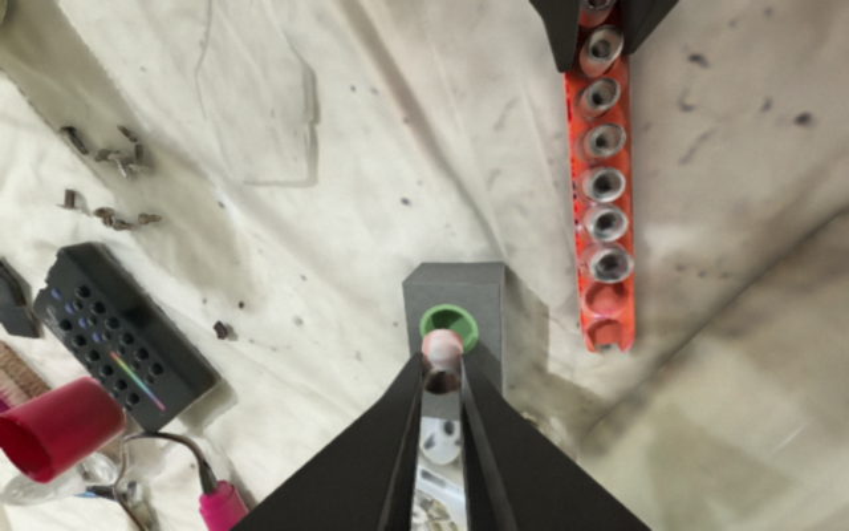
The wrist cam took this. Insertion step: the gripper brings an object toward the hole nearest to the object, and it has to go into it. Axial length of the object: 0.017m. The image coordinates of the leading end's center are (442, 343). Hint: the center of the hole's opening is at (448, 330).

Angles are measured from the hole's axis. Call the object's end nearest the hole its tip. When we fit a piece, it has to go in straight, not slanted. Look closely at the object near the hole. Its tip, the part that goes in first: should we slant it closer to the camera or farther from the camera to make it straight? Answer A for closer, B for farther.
B
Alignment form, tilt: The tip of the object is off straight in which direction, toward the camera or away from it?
The tip is off straight by 10° toward the camera.
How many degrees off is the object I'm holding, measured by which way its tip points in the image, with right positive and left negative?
-17°
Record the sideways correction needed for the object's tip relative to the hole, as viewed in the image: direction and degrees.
Right, 17°
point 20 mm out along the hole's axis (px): (435, 360)
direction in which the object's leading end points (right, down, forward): [0.05, -0.54, 0.84]
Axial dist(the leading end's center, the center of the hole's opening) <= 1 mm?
no
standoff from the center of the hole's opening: 9.7 mm
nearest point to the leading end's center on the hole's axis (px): (442, 343)
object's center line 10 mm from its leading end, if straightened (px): (435, 359)
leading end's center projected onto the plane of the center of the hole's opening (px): (448, 330)
